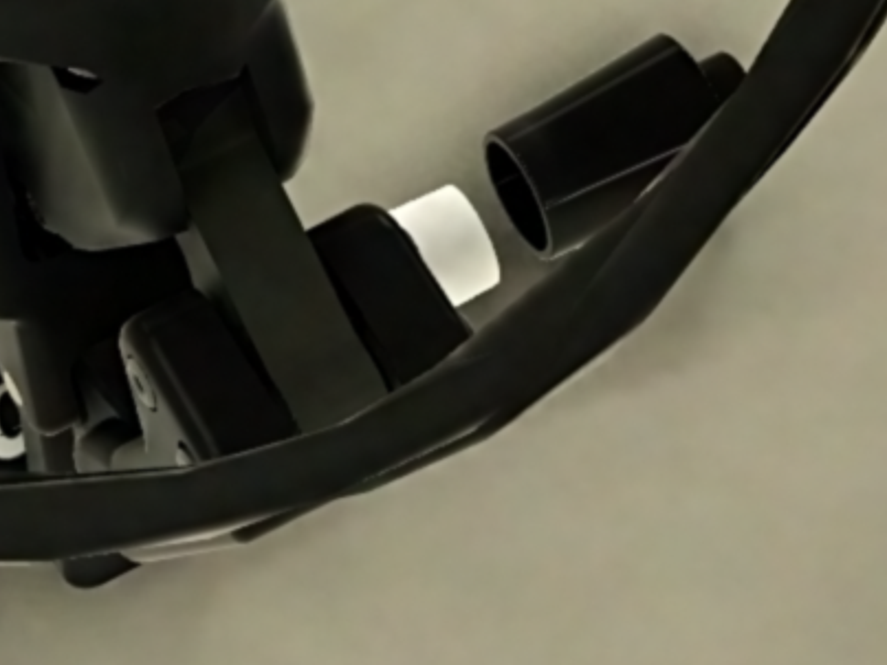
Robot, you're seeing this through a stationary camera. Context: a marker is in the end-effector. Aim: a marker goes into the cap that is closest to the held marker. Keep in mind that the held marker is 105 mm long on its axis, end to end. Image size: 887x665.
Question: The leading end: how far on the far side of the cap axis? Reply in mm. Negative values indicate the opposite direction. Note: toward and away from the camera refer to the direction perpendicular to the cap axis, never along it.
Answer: 0.8
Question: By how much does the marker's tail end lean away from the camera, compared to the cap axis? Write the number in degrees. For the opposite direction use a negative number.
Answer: 0
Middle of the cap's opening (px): [517, 196]
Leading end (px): [472, 235]
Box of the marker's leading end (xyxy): [444, 184, 499, 284]
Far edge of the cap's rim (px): [502, 203]
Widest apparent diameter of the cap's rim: 121 px
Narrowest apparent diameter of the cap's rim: 32 px
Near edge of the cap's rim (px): [531, 189]
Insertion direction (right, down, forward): [0.87, -0.42, 0.25]
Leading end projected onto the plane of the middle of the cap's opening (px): [521, 210]
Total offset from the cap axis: 1.8 mm
